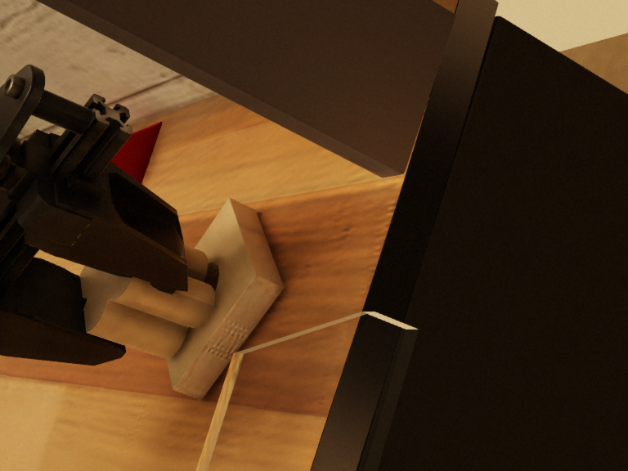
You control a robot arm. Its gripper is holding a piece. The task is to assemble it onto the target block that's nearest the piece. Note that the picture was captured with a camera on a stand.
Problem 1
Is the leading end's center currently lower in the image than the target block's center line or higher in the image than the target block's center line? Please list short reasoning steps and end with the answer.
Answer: Leading end at [184, 304], target block at [201, 290]
Gap along the axis ≈ 2.2 mm
Pushed straight on, it lands at [191, 307]
Its miss has a component of 19.7 px down in the image
Scale that way ≈ 3.54 px/mm
Offset = 19.7 / 3.54 = 5.6 mm
Answer: lower

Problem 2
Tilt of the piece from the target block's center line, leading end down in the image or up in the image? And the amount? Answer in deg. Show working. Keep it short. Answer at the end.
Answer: Leading end at [184, 304]
20 mm back along its center line: [124, 283]
If it were straight, that would be at [122, 278]
The difference has a component of 3.6 px down in the image
At about 3.65 px/mm, that's 3.6 / 3.65 = 1.0 mm
Its back end leans asin(1.0 / 20) = 3° that way, so its leading end points up in the image
Answer: 3° up

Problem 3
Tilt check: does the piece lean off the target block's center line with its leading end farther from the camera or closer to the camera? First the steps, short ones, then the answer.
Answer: If it were straight, the piece would be seen about 68° from end-on
It's seen about 61° from end-on
Its back end leans 68 - 61 = 7° closer to the camera, so its leading end points farther from the camera
Answer: farther

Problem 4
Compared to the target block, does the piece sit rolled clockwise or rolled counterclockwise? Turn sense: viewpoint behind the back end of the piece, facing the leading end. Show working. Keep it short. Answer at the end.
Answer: Across its leading end, its midline runs from [158, 333] to [211, 275]
Matched to the target block, that would run from [160, 339] to [209, 269]
So it's rolled about 11° clockwise
Answer: clockwise
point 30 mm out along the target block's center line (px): [108, 250]
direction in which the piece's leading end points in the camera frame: [0.77, 0.32, 0.55]
